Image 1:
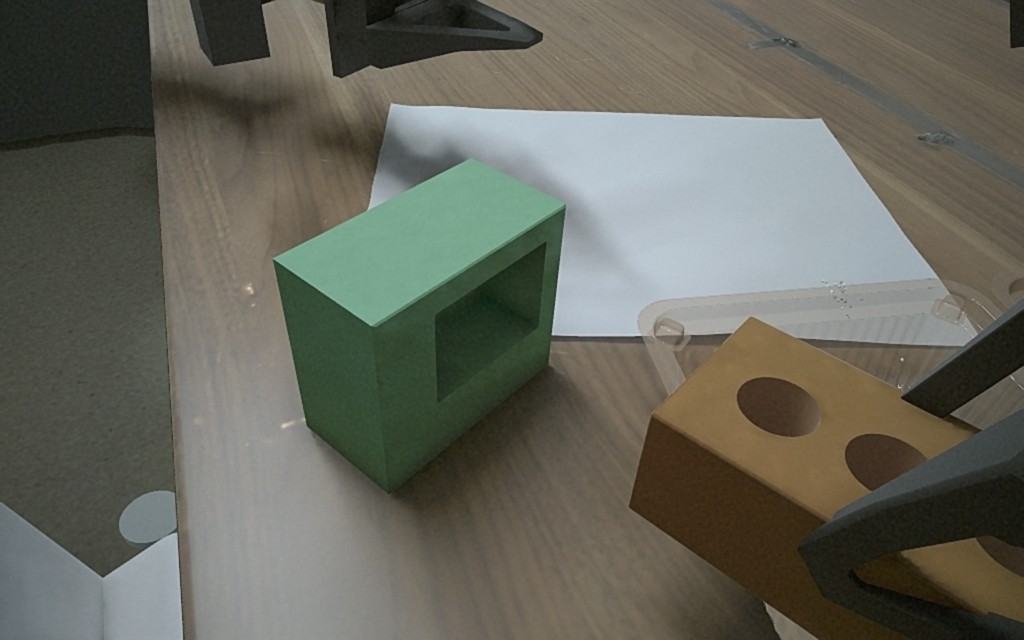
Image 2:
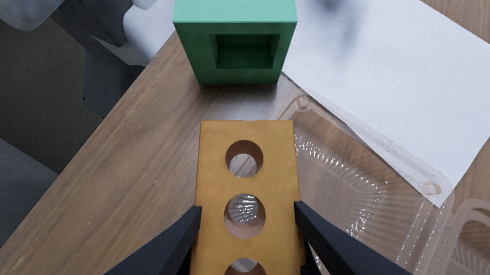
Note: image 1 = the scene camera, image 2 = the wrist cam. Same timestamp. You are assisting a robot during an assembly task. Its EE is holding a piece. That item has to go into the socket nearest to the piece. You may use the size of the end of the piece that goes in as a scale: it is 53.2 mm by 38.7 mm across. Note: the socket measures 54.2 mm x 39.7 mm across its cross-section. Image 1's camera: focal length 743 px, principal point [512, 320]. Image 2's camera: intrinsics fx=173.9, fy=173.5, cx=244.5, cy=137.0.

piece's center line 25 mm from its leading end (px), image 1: [770, 457]
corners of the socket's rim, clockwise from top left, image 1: [434, 315], [546, 241], [538, 326], [437, 404]
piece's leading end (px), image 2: [245, 130]
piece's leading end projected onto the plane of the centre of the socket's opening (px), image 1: [492, 293]
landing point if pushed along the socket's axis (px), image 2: [244, 41]
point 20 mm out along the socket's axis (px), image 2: [244, 73]
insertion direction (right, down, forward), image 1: [-0.76, -0.46, 0.47]

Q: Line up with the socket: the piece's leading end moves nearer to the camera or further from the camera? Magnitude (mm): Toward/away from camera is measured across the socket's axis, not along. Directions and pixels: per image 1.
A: 9.7 mm further

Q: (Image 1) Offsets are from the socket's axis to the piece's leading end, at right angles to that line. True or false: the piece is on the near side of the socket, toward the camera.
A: True
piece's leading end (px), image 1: [689, 409]
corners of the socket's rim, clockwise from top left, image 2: [208, 34], [280, 33], [272, 68], [216, 68]
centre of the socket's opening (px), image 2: [244, 53]
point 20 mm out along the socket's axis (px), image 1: [537, 349]
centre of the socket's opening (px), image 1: [492, 321]

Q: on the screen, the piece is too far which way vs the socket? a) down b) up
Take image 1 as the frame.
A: b
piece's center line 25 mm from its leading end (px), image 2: [246, 167]
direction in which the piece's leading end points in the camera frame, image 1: [-0.75, -0.45, 0.48]
